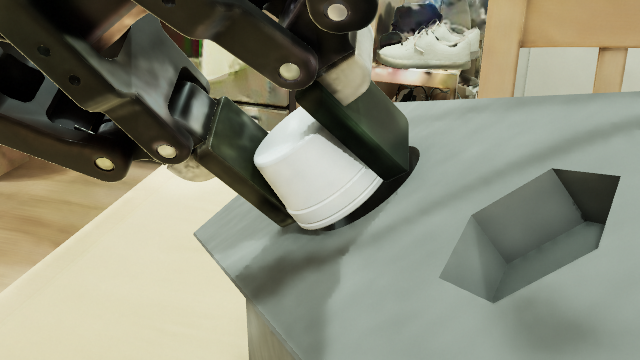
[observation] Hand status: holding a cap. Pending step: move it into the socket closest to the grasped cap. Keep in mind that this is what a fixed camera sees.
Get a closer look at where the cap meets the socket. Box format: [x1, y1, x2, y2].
[230, 90, 480, 340]
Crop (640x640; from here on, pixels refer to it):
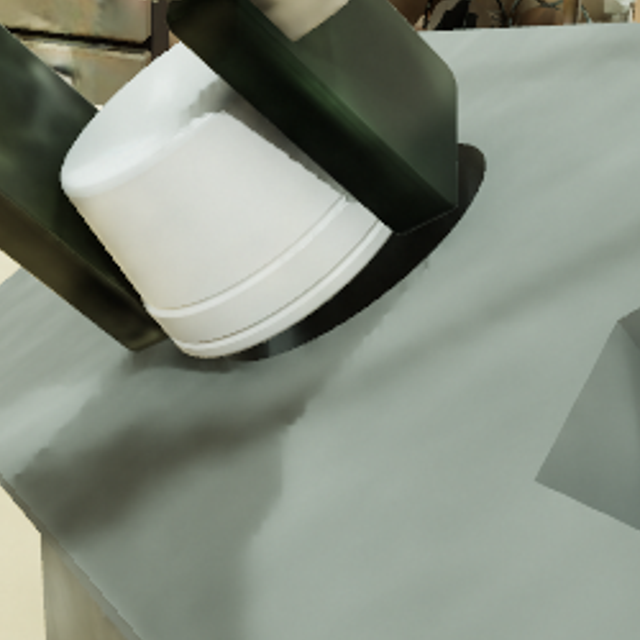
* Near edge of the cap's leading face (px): (329, 301)
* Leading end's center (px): (293, 252)
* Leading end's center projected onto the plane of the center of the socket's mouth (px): (311, 274)

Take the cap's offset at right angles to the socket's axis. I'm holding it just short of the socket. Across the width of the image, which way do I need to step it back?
To the right.

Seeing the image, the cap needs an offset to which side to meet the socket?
The right
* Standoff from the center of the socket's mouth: 3 mm
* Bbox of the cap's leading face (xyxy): [176, 150, 417, 358]
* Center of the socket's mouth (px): (347, 249)
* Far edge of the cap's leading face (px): (262, 210)
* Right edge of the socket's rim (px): (477, 147)
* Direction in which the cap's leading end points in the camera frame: [0.60, 0.72, 0.35]

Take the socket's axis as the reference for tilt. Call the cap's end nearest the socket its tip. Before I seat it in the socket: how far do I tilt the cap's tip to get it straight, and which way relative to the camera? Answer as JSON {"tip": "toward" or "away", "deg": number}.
{"tip": "toward", "deg": 5}

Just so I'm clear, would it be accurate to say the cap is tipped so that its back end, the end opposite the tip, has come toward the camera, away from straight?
Yes
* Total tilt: 5°
